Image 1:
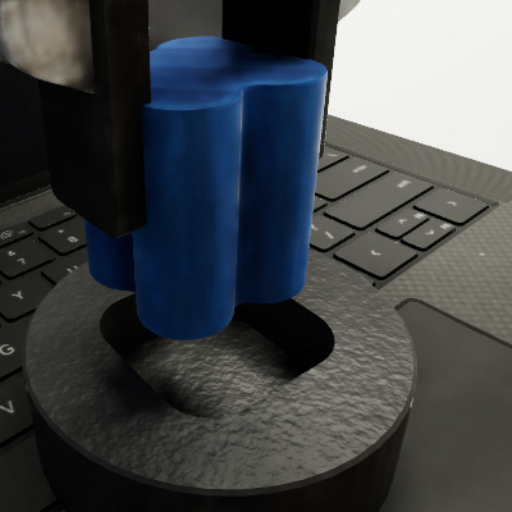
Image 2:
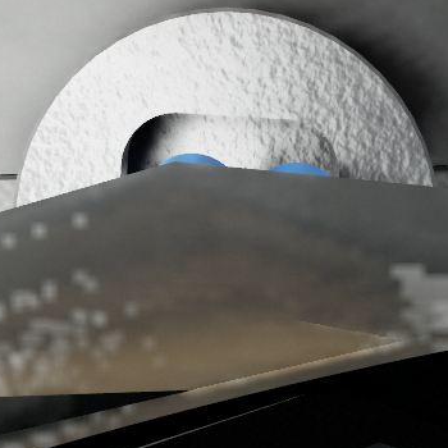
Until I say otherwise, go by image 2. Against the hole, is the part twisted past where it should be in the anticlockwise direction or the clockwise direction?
clockwise
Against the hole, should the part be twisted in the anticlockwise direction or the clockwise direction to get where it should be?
anticlockwise
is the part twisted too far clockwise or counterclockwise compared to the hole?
clockwise
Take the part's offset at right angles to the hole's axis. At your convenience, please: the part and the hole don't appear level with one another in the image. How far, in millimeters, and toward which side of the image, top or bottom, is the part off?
Toward the bottom, 3.7 mm
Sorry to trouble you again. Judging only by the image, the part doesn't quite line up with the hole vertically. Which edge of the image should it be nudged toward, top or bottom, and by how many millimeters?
Top, 3.7 mm
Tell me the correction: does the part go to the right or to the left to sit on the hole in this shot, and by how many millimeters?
To the left, 2.1 millimeters
